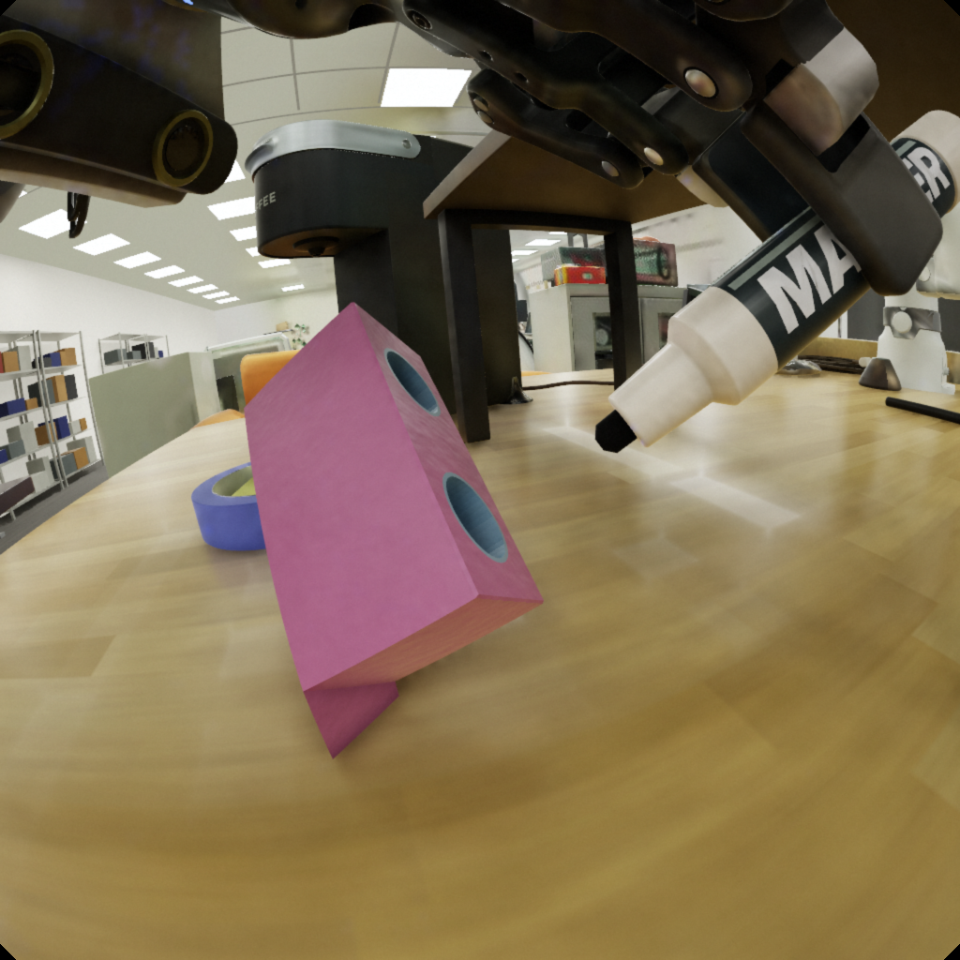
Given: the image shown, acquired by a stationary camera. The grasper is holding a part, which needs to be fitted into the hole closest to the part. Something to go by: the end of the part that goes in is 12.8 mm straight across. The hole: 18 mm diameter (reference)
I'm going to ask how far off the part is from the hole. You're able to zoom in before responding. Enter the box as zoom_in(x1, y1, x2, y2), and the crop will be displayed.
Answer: zoom_in(390, 170, 870, 650)
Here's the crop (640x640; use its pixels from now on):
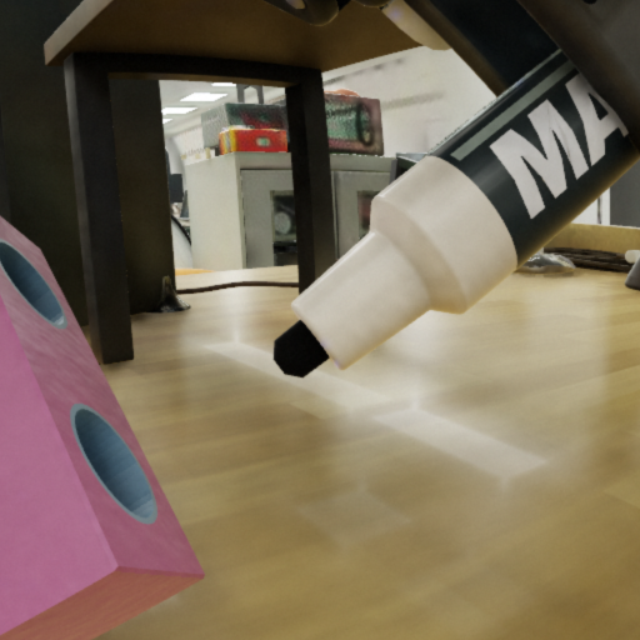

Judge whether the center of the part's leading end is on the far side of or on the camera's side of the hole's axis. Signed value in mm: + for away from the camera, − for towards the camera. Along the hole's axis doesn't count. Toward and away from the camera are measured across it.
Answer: -5.9

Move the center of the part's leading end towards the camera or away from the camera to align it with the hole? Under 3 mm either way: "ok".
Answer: away

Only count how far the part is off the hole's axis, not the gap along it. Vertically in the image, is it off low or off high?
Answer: Low

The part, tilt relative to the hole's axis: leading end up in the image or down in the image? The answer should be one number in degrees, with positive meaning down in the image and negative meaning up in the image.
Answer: 4

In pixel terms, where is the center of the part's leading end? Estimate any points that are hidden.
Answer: [279, 366]

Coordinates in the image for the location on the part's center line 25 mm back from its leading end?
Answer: [432, 244]

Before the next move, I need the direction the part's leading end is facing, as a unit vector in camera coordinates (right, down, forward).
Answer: [-0.75, 0.60, 0.28]

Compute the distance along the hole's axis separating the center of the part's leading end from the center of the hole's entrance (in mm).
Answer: 26.2

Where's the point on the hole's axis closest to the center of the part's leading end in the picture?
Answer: [272, 356]

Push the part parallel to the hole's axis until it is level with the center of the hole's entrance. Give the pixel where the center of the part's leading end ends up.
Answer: [110, 479]

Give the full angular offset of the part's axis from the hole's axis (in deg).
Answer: 4
